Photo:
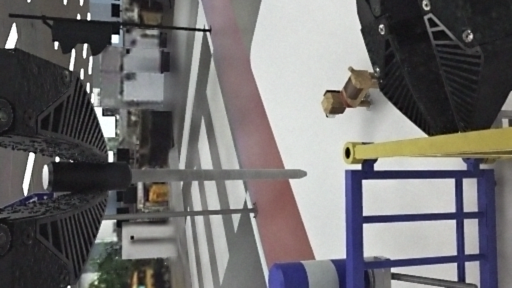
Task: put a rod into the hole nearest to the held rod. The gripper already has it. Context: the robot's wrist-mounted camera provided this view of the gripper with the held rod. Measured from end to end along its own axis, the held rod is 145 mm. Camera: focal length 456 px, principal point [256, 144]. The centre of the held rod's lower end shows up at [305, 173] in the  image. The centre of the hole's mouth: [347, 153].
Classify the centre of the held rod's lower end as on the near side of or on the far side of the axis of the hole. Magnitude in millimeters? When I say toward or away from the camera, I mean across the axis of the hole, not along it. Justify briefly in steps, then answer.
Leading end at [305, 173], hole at [347, 153]
Gap along the axis ≈ 27.2 mm
Pushed straight in, it lands at [346, 173]
Its miss has a component of 1.8 px to the far side
Scale that way ≈ 0.78 px/mm
Offset = 1.8 / 0.78 = 2.3 mm
Answer: 2.3 mm to the far side

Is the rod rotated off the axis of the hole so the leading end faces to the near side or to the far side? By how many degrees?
20° to the far side

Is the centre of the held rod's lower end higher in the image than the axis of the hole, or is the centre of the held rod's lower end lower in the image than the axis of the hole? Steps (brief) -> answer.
Leading end at [305, 173], hole at [347, 153]
Gap along the axis ≈ 27.2 mm
Pushed straight in, it lands at [346, 173]
Its miss has a component of 20.5 px toward the bottom of the picture
Scale that way ≈ 1.63 px/mm
Offset = 20.5 / 1.63 = 12.6 mm
Answer: lower

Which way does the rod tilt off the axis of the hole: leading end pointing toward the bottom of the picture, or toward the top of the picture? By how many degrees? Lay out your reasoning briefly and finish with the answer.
Leading end at [305, 173]
50 mm back along its center line: [236, 174]
If it were straight, that would be at [223, 174]
The difference has a component of 0.5 px toward the top of the picture
At about 1.82 px/mm, that's 0.5 / 1.82 = 0.3 mm
Its rear end leans asin(0.3 / 50) = 0° that way
Answer: 0°
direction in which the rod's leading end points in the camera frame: [0.80, 0.03, 0.60]
